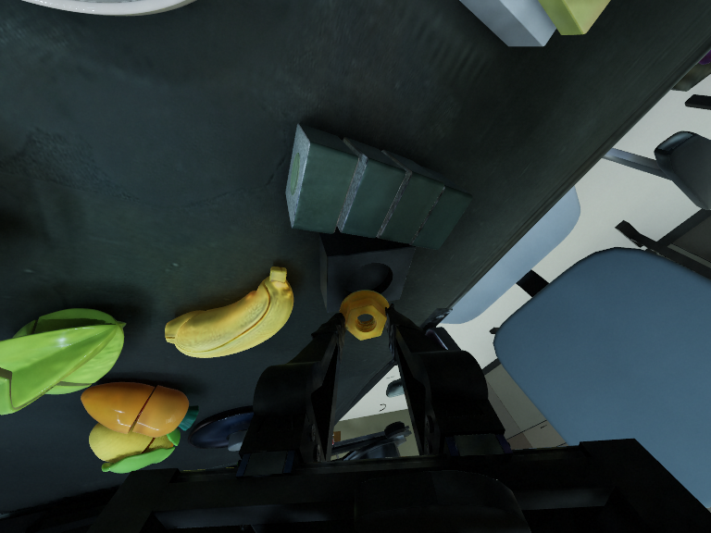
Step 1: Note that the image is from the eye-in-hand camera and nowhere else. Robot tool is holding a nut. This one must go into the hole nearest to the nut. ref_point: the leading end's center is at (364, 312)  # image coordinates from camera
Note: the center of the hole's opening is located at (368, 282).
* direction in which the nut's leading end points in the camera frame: [-0.01, -0.35, 0.94]
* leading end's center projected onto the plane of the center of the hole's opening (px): (358, 296)

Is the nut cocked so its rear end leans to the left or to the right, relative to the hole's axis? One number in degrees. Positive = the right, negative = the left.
-8.0

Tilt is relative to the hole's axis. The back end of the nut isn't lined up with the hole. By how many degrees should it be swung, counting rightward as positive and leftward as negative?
+8.0°

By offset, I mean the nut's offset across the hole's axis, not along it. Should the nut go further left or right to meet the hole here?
right

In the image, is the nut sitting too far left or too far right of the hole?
Left

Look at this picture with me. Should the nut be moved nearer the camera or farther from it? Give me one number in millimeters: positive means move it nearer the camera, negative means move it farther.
+9 mm

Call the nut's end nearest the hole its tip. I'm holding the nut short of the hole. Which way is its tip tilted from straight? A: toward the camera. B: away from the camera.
B

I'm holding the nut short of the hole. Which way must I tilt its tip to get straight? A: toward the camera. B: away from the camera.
A
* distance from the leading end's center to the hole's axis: 1.4 cm
